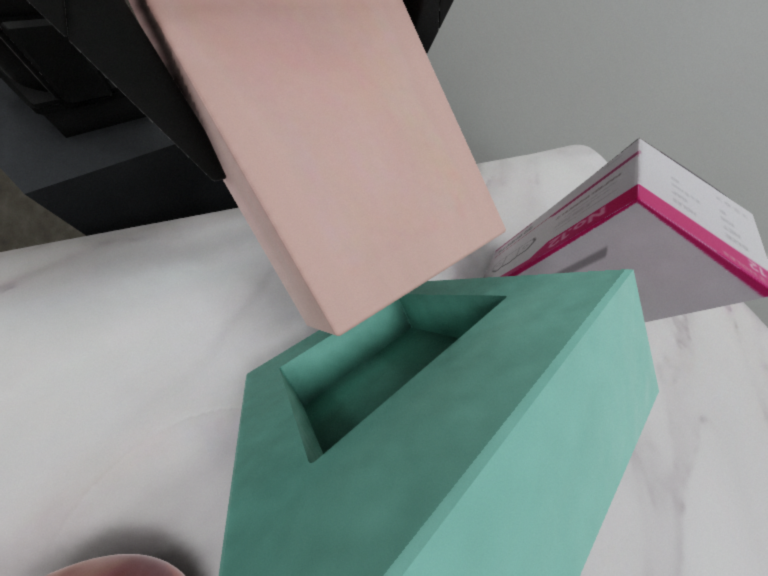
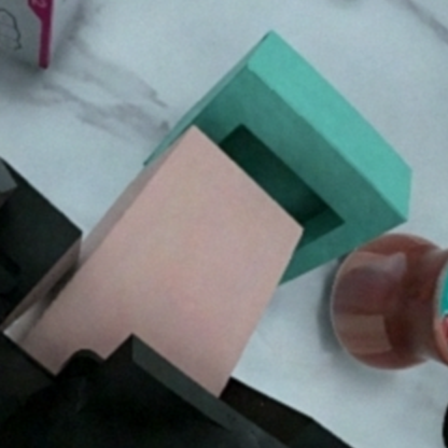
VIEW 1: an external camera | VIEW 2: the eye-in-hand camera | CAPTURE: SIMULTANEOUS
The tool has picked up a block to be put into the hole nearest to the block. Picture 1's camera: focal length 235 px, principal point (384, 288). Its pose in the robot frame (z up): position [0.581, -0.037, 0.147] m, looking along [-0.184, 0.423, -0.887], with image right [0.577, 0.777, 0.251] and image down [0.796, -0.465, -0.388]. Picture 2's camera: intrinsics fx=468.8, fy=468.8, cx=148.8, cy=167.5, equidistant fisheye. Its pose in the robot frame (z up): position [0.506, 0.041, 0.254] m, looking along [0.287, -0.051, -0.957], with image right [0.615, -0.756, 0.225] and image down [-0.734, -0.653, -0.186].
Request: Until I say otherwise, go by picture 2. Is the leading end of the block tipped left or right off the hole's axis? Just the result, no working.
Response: right

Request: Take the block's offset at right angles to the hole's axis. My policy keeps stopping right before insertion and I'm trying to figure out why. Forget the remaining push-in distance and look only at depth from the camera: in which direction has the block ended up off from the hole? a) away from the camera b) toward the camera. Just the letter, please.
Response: b

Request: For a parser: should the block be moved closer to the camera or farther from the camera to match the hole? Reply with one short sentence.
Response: It should be moved farther from the camera.

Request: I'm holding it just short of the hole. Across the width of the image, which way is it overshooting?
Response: To the left.

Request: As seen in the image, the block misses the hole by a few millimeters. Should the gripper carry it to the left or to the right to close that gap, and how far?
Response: To the right, 16 mm

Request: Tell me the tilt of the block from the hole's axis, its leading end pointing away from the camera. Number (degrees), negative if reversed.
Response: -7

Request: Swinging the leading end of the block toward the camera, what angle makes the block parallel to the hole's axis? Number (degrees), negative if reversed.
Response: -7

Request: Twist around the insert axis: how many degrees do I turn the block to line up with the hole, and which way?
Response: 2°, counterclockwise
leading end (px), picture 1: (390, 286)
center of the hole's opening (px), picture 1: (374, 337)
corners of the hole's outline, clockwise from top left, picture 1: (279, 367), (396, 293), (508, 295), (308, 469)
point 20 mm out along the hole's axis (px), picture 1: (347, 284)
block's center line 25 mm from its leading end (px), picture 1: (358, 225)
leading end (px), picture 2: (211, 203)
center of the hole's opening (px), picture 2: (251, 206)
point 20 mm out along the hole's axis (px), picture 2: (236, 238)
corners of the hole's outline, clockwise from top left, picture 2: (165, 191), (241, 122), (347, 222), (257, 271)
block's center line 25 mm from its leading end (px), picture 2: (182, 247)
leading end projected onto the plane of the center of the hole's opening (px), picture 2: (220, 187)
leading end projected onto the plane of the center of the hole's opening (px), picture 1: (403, 313)

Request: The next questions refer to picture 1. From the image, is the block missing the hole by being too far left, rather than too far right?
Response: No

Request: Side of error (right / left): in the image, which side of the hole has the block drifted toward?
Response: Right
